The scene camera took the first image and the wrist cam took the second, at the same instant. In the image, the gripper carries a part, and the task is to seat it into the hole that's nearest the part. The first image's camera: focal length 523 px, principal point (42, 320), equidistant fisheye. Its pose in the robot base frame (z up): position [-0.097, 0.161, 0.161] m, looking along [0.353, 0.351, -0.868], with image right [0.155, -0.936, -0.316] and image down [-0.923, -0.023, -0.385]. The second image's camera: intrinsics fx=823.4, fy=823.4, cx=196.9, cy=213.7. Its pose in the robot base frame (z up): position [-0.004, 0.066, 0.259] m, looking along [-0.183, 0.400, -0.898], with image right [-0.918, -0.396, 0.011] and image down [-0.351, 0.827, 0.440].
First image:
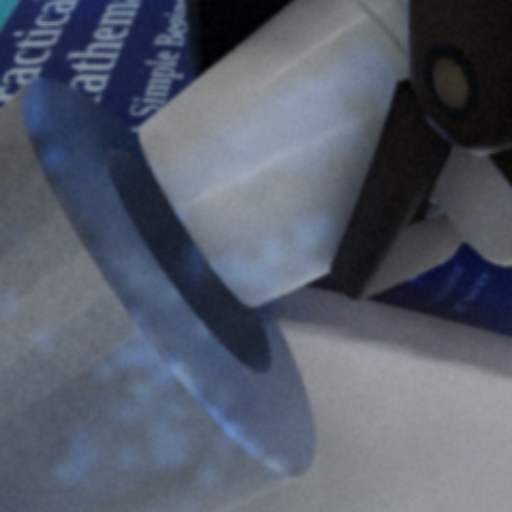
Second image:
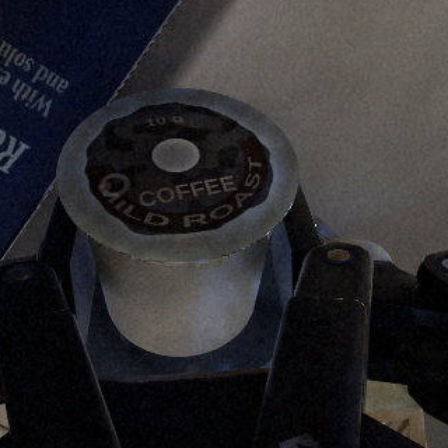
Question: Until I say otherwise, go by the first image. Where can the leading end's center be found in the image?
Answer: (199, 215)
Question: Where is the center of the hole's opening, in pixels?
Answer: (197, 255)
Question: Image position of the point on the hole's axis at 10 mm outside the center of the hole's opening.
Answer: (243, 221)
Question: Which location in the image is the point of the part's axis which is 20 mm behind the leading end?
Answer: (294, 154)
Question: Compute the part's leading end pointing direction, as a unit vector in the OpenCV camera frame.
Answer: [-0.73, 0.47, 0.50]
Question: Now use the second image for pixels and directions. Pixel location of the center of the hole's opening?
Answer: (205, 300)
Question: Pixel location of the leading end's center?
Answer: (180, 294)
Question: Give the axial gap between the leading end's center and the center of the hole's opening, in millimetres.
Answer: 3.9
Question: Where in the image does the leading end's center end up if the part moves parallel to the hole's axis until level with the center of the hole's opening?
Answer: (181, 302)
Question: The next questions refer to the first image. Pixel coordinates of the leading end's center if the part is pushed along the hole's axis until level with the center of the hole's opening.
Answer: (182, 228)
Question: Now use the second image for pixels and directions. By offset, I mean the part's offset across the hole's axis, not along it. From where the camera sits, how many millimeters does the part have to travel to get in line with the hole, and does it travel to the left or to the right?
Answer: 6.0 mm, to the right
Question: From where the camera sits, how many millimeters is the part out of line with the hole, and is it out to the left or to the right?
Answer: 6.0 mm, to the left
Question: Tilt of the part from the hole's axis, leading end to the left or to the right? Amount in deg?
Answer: 4° left
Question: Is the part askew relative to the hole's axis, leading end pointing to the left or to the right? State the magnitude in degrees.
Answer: 4° left
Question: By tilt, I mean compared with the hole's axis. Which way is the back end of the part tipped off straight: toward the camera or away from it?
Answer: The back end is tipped away from the camera.
